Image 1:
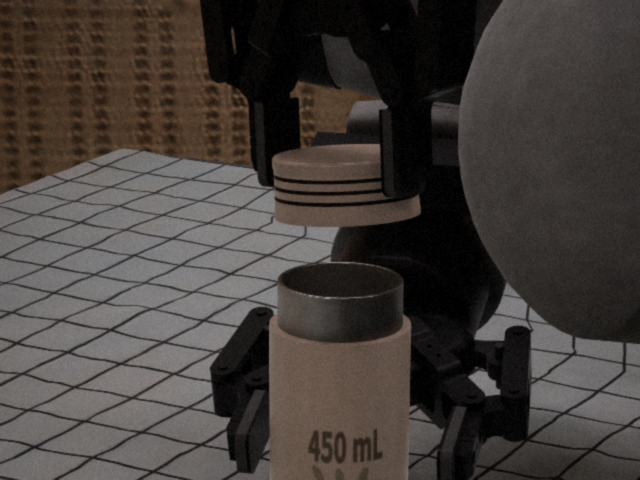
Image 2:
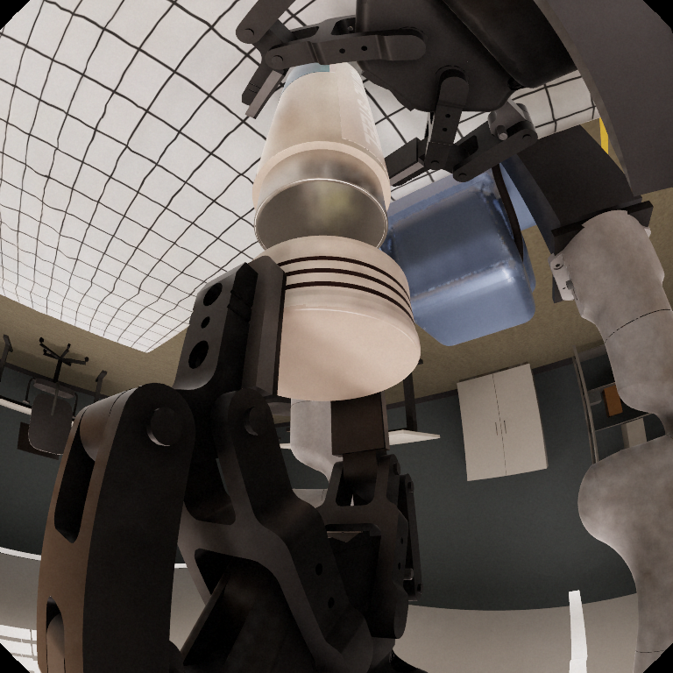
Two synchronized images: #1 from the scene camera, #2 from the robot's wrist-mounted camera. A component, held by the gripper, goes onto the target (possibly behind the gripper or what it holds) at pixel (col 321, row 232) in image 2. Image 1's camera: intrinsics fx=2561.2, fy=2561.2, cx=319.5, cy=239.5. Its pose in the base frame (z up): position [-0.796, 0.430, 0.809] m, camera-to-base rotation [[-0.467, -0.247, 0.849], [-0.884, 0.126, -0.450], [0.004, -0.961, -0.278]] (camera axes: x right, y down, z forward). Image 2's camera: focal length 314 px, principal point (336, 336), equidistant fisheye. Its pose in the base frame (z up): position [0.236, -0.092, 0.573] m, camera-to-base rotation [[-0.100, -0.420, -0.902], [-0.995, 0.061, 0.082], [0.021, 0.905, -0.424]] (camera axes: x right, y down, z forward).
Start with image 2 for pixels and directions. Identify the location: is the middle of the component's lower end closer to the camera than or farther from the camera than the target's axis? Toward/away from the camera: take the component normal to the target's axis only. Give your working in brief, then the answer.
Image 2: leading end at (323, 302), target at (321, 232)
Image 1: leading end at (347, 215), target at (340, 279)
Let g be the gap along the axis, d the offset away from image 2's camera, and s the offset to the right in image 2
s ≈ 1.0 mm
In image 2 it looks 25.6 mm out along the axis: 0.72 g + 0.7 d = 25.6
In image 1 it looks 27.6 mm out along the axis: 0.96 g - 0.27 d + 0.1 s = 27.6
Solving: g = 30.2 mm, d = 5.5 mm
Final answer: Farther
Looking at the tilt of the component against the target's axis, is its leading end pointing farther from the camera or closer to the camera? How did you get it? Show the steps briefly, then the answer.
If it were straight, the component would be seen about 59° from end-on
It's seen about 51° from end-on
Its tail end leans 59 - 51 = 8° closer to the camera, so its leading end points farther from the camera
Final answer: Farther
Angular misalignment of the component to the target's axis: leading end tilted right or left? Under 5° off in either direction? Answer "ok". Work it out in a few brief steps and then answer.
Leading end at (323, 302)
20 mm back along its center line: (323, 349)
If it were straight, that would be at (323, 352)
The difference has a component of 0.3 px left
At about 2.97 px/mm, that's 0.3 / 2.97 = 0.1 mm
Its tail end leans asin(0.1 / 20) = 0° that way
Final answer: ok
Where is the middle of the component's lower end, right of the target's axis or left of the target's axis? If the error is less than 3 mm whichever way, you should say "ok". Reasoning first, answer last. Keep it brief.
Leading end at (323, 302), target at (321, 232)
Gap along the axis ≈ 30.3 mm
Pushed straight on, it lands at (323, 241)
Its miss has a component of 2.4 px right
Scale that way ≈ 2.42 px/mm
Offset = 2.4 / 2.42 = 1.0 mm
Final answer: ok
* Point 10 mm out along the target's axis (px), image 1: (340, 257)
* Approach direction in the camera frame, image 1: [0.00, 0.96, 0.28]
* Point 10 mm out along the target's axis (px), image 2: (320, 250)
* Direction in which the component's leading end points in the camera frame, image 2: [-0.02, -0.84, 0.54]
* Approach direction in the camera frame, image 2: [-0.02, -0.91, 0.42]
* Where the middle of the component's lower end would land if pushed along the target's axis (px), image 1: (347, 282)
